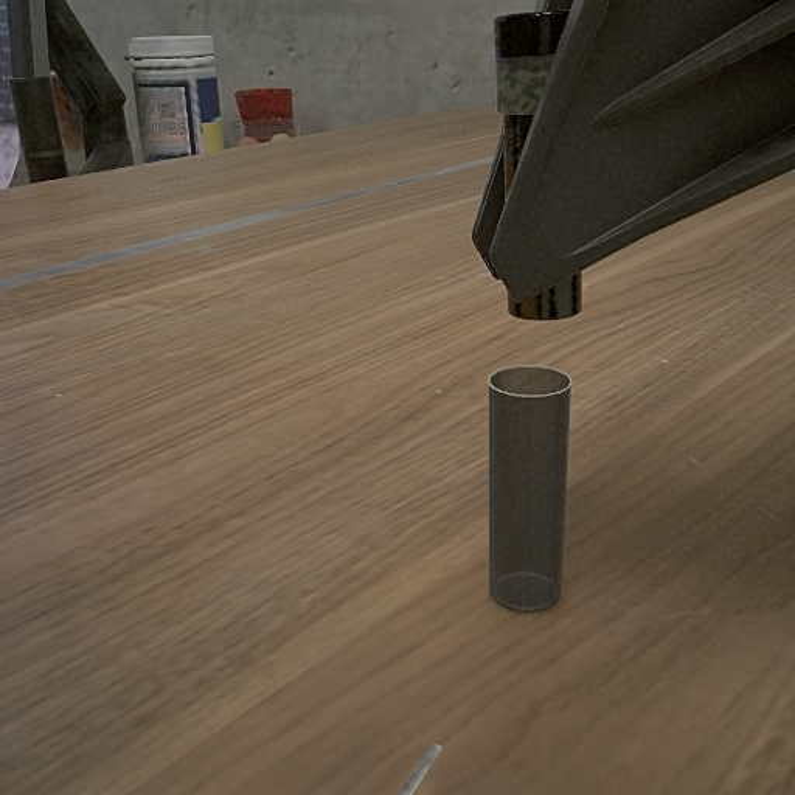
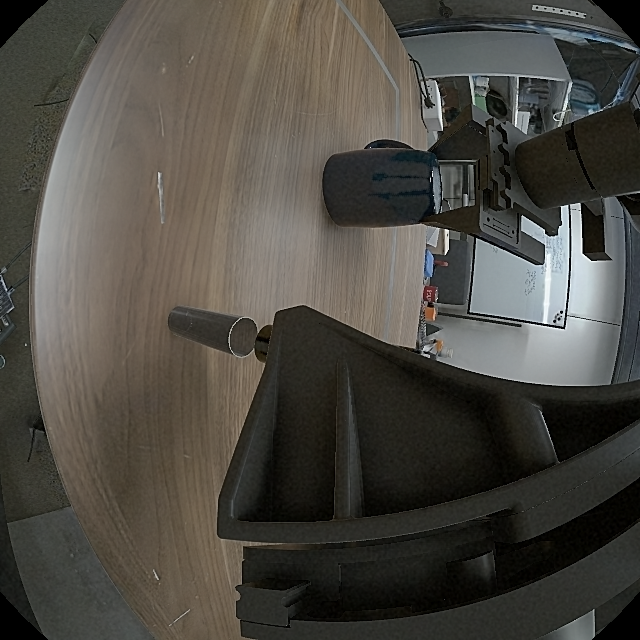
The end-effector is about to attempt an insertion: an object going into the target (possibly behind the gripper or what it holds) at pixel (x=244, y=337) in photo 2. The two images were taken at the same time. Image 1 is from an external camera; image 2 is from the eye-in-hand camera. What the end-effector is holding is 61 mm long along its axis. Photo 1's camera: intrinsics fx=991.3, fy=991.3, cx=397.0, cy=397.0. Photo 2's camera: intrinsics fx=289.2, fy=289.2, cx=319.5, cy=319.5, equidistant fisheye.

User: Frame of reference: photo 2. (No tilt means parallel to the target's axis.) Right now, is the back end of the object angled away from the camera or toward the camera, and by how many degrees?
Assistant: Away from the camera, 3 degrees
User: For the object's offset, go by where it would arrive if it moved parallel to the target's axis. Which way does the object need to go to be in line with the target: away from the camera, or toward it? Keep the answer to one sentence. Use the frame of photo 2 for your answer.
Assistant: It needs to go away from the camera.
